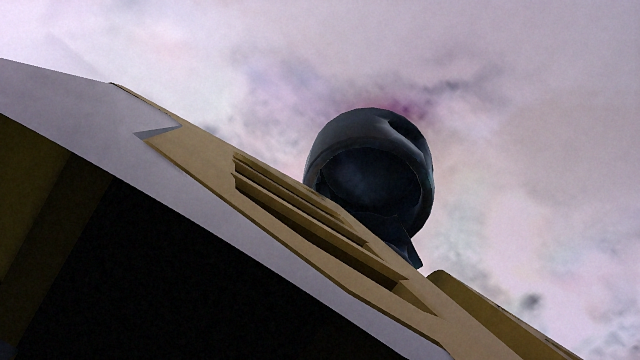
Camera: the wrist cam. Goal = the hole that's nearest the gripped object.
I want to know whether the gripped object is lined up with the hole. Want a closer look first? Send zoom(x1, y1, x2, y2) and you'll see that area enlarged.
zoom(250, 30, 580, 360)
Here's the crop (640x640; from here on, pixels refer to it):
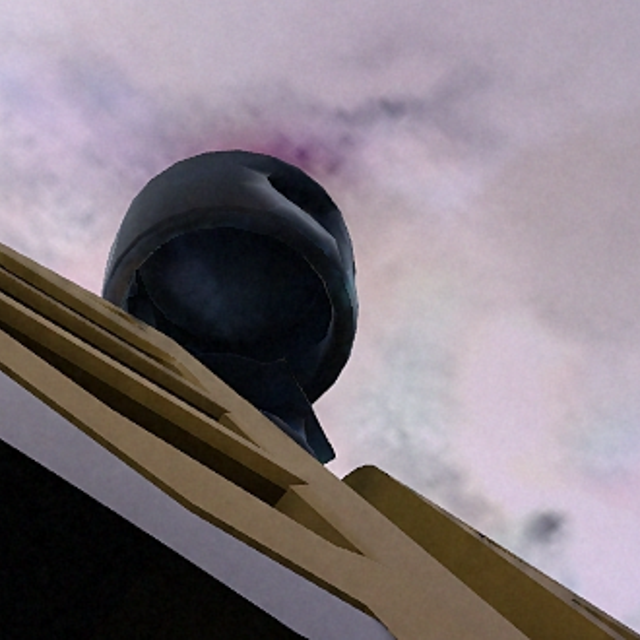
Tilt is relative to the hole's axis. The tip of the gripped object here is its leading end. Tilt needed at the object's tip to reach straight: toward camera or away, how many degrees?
Toward, 3.2°
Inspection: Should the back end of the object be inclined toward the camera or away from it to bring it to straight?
The back end should be inclined 3.2° away from the camera.
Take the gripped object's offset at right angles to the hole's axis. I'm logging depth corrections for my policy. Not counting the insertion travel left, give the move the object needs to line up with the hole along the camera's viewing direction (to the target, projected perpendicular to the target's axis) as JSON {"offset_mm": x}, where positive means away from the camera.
{"offset_mm": -7.7}
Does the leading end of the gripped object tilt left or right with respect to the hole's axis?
Left
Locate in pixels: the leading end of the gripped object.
(217, 442)
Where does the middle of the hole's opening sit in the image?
(226, 326)
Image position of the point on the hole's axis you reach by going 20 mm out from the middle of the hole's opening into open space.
(207, 519)
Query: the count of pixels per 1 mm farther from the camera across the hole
14.0
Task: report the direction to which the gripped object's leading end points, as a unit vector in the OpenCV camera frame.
[0.07, -0.41, 0.91]
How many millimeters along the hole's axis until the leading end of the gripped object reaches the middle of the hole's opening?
1.5 mm
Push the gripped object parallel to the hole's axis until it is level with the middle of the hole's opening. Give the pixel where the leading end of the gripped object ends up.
(219, 430)
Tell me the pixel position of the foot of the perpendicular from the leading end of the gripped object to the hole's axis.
(225, 338)
